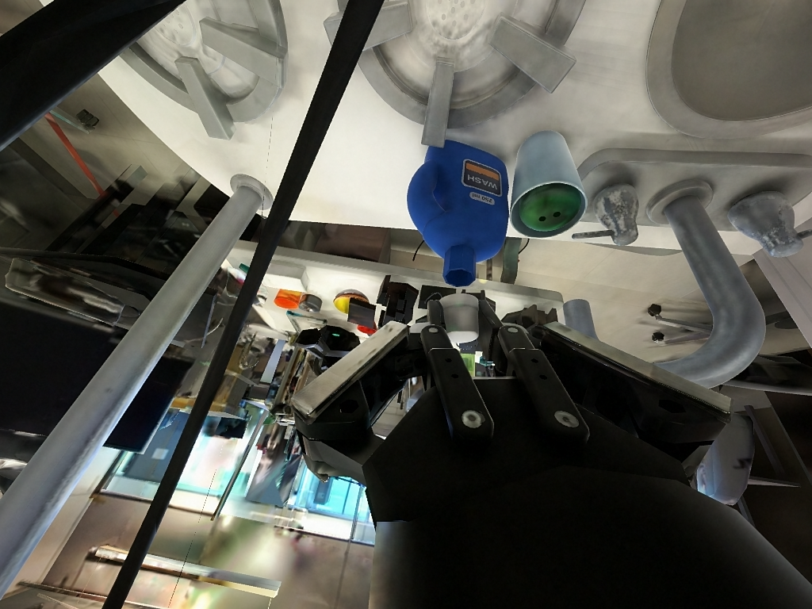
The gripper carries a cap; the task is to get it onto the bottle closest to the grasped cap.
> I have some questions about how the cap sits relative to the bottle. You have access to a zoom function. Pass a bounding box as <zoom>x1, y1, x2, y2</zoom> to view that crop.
<zoom>390, 240, 520, 370</zoom>
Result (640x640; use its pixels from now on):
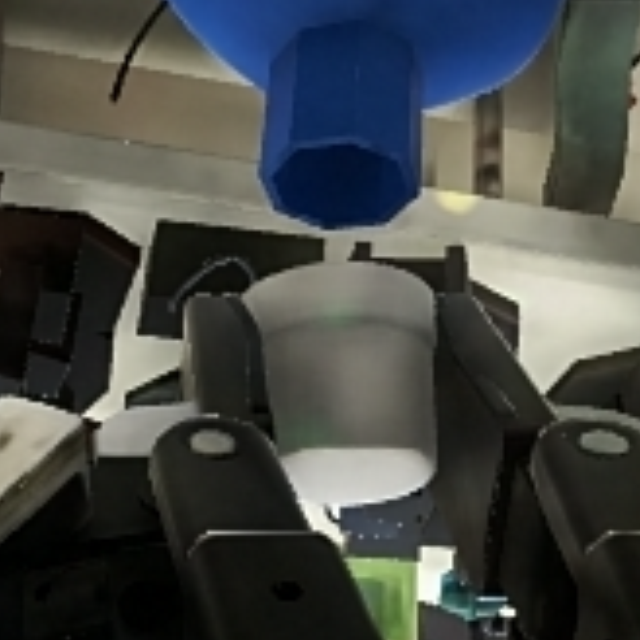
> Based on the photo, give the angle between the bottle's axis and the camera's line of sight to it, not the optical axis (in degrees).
53°
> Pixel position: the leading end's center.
x=332, y=309
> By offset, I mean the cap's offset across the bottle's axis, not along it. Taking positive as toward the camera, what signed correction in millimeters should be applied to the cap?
+10 mm
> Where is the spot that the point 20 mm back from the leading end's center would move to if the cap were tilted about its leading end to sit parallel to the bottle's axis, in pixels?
x=323, y=450
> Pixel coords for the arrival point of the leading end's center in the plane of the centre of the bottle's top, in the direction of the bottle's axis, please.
x=337, y=231
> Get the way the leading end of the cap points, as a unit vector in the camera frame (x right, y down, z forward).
[0.02, -0.89, 0.46]
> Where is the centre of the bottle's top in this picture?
x=339, y=184
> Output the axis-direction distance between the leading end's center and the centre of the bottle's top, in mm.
12 mm
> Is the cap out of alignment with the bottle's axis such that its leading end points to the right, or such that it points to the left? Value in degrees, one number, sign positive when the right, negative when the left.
-7
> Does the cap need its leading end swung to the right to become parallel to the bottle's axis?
Yes
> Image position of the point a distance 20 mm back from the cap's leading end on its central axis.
x=344, y=455
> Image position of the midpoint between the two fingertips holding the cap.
x=326, y=359
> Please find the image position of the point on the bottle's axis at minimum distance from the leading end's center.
x=333, y=265
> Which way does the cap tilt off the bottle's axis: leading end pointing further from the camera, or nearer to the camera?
Nearer
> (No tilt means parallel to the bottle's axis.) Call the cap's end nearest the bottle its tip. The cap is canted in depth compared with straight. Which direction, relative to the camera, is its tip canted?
Toward the camera
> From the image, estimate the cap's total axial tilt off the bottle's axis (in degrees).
8°
